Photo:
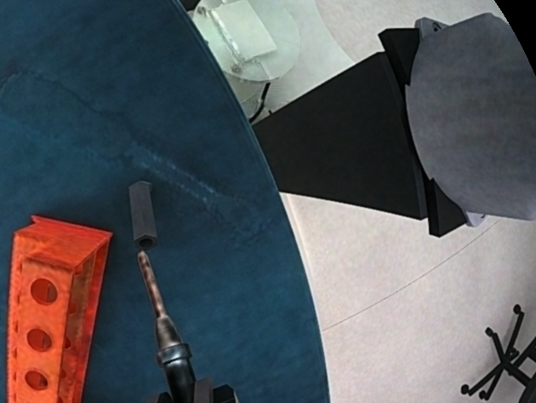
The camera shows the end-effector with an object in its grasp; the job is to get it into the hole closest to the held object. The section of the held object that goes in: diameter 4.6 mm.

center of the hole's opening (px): [146, 243]
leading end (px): [140, 250]
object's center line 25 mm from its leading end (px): [156, 298]
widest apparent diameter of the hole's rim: 14 px
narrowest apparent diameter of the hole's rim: 9 px
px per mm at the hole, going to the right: 2.1
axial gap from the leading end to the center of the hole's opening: 5 mm
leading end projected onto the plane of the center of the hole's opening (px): [139, 242]
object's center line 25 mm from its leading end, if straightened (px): [145, 298]
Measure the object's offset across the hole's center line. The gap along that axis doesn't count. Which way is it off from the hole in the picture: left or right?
Left
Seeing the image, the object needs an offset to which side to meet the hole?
The right
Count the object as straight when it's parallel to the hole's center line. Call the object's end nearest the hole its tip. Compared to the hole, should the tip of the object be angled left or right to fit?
Right.
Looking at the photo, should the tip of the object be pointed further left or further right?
It should be pointed further right.
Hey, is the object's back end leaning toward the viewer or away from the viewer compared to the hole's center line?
away
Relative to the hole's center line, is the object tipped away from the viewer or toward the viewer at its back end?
away
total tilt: 11 deg
